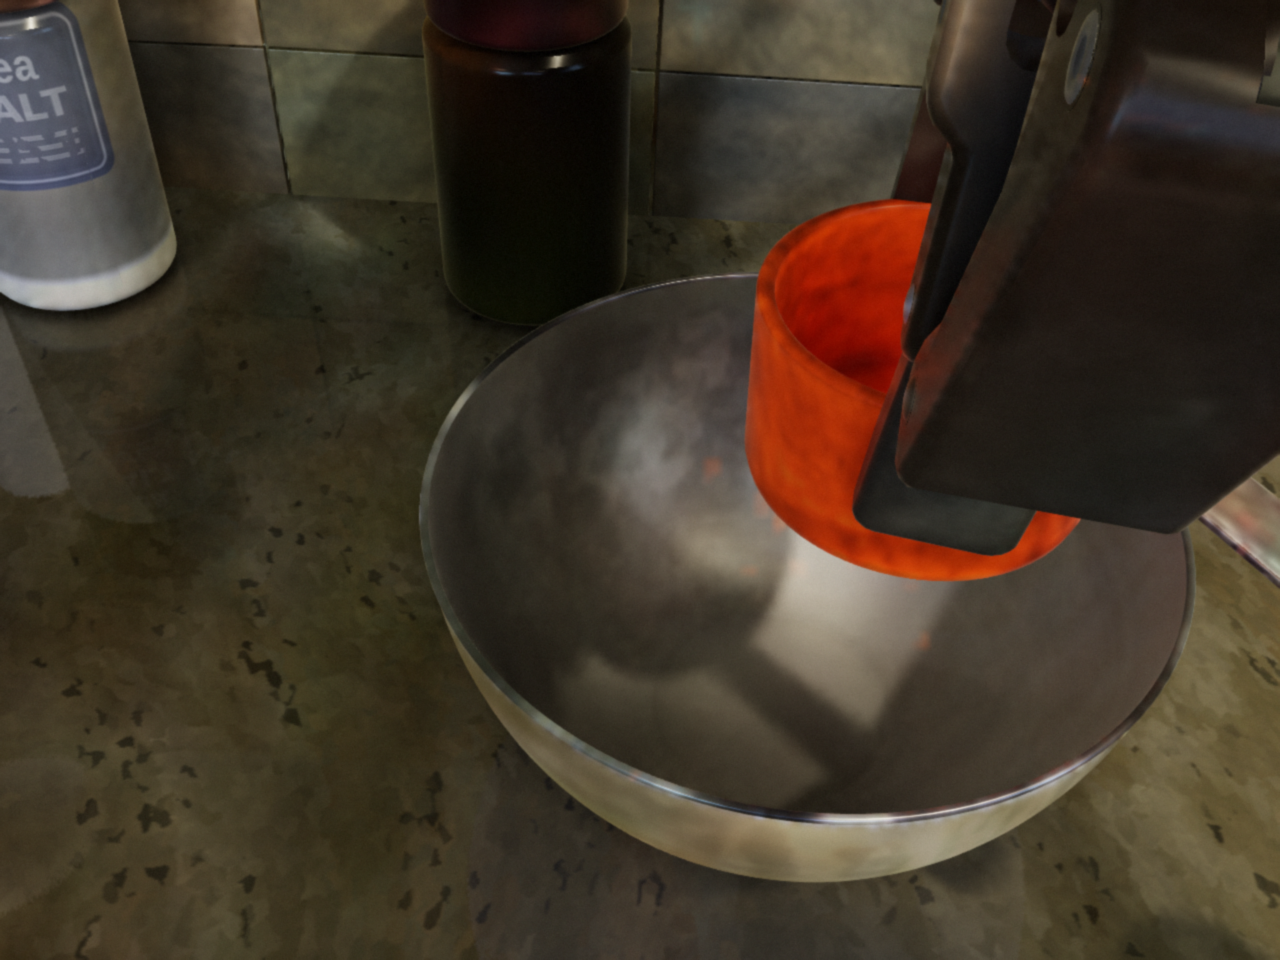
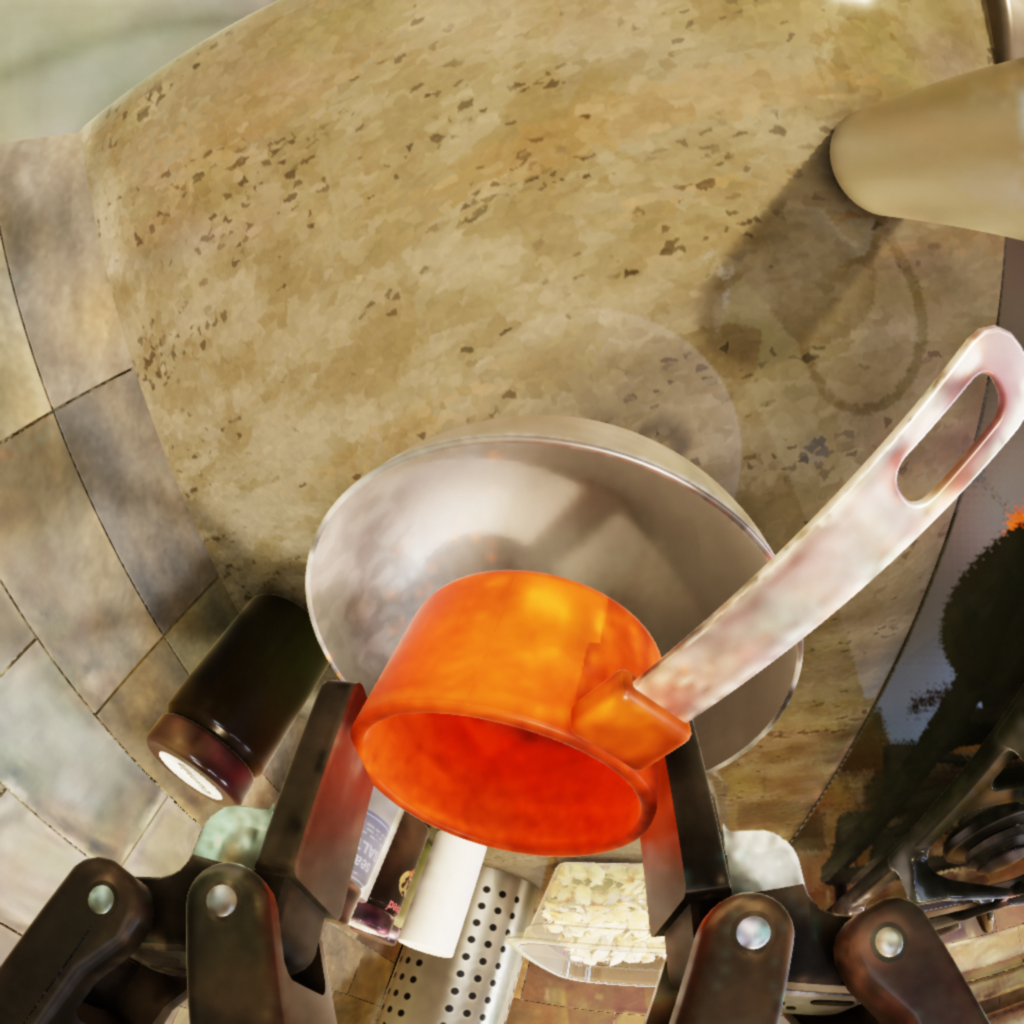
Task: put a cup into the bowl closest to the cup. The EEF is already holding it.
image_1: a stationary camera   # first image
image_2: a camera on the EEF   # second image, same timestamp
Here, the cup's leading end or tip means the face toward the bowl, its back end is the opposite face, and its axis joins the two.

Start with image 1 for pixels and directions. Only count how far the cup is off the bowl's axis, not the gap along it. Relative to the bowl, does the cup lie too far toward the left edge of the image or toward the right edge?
It lies too far toward the right edge.

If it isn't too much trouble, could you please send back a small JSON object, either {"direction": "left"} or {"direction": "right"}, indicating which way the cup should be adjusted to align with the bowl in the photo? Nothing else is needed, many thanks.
{"direction": "left"}
